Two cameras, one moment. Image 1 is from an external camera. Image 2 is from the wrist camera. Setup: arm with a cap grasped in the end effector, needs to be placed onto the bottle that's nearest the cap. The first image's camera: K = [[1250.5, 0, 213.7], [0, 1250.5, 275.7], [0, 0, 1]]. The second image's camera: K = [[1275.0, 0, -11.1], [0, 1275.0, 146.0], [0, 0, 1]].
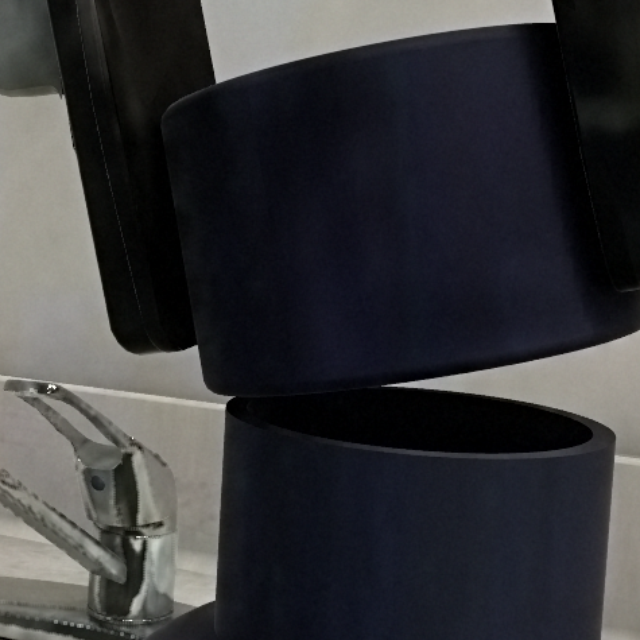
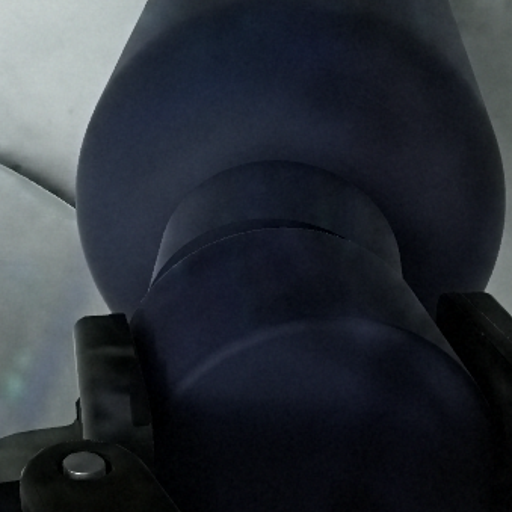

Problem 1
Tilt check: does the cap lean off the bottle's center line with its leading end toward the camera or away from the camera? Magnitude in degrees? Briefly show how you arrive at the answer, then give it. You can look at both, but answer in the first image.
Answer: If it were straight, the cap would be seen about 83° from end-on
It's seen about 85° from end-on
Its back end leans 85 - 83 = 2° away from the camera, so its leading end points toward the camera
Answer: toward, 2°

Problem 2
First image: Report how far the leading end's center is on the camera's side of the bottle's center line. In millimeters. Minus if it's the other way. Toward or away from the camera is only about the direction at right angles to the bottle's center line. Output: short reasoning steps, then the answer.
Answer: The first image: leading end at (422, 357), bottle at (416, 416)
The second image: leading end at (272, 369), bottle at (272, 337)
Let g be the gap along the axis, d the offset away from the first image's camera, and s the offset to the right in the first image
s ≈ 0.2 mm
In the first image it looks 5.7 mm out along the axis: 0.99 g + 0.17 d = 5.7
In the second image it looks 4.2 mm out along the axis: 0.49 g + 0.82 d + 0.28 s = 4.2
Solving: g = 5.4 mm, d = 1.8 mm
Answer: -1.8

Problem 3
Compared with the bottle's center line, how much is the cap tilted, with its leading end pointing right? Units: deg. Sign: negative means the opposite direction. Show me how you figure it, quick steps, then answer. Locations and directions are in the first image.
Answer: Leading end at (422, 357)
20 mm back along its center line: (388, 152)
If it were straight, that would be at (436, 148)
The difference has a component of 47.6 px left
At about 10.57 px/mm, that's 47.6 / 10.57 = 4.5 mm
Its back end leans asin(4.5 / 20) = 13° that way, so its leading end points right
Answer: 13
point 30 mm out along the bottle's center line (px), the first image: (436, 99)
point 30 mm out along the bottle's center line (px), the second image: (263, 463)
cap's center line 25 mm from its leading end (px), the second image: (314, 473)
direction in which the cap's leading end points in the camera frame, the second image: [0.01, -0.32, 0.95]
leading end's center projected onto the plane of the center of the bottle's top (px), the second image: (274, 348)
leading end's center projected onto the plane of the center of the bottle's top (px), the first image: (419, 413)
